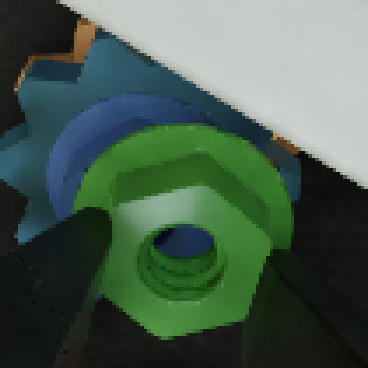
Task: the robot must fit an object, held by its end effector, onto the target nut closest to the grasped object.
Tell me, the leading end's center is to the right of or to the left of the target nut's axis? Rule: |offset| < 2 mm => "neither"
right
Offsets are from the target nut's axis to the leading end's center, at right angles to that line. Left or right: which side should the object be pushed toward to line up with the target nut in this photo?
left
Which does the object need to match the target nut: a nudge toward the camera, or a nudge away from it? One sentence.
It needs a nudge away from the camera.
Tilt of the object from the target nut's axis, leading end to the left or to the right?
left
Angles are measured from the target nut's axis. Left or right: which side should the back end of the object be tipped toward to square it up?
Left
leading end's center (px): [182, 219]
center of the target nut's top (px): [137, 219]
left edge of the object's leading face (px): [73, 205]
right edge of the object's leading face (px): [290, 233]
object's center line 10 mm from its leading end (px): [182, 255]
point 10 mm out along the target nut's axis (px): [130, 253]
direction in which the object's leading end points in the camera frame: [0.02, -0.37, 0.93]
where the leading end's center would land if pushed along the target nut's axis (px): [184, 198]
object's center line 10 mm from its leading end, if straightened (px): [177, 255]
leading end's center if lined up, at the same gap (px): [133, 240]
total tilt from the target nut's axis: 3.5°
